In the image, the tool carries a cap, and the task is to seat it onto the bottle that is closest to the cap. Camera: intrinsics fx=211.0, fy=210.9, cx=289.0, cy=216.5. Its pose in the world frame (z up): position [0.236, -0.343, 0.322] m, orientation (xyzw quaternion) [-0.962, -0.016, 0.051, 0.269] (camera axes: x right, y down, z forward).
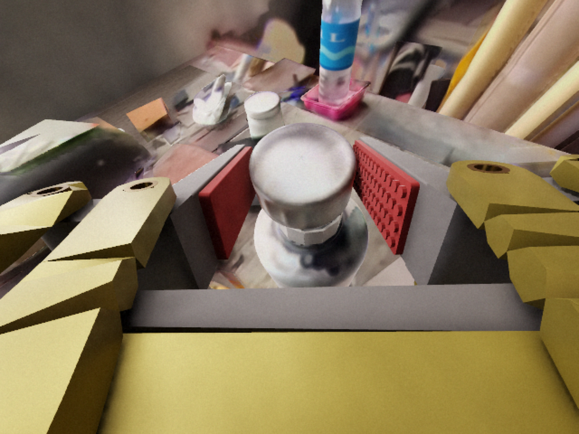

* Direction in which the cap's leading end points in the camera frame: [0.08, 0.45, 0.89]
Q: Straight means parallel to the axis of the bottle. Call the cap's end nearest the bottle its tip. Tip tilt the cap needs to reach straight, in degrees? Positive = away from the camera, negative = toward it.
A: -5°
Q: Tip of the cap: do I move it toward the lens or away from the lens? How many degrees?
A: Toward the lens, 5°
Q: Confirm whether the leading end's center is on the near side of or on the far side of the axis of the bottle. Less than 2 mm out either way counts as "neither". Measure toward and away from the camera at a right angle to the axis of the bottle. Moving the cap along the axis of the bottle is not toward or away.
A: Near side
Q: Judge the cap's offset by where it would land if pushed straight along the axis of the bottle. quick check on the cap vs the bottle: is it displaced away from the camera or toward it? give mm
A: toward the camera, 4 mm
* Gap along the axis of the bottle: 19 mm
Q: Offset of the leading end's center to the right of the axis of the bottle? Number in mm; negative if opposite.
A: -3
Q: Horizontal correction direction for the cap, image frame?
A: right
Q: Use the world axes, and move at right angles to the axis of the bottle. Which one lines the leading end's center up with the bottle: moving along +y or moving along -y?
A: +y
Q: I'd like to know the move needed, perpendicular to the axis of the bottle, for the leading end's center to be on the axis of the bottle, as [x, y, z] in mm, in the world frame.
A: [2.4, 3.8, 0.0]
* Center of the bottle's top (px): [308, 202]
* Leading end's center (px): [303, 187]
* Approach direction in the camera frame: [0.09, 0.52, 0.85]
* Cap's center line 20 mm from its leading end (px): [302, 161]
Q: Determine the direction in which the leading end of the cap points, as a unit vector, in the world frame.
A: [-0.02, 0.08, -1.00]
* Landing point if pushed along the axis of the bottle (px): [304, 207]
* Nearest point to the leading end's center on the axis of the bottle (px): [308, 181]
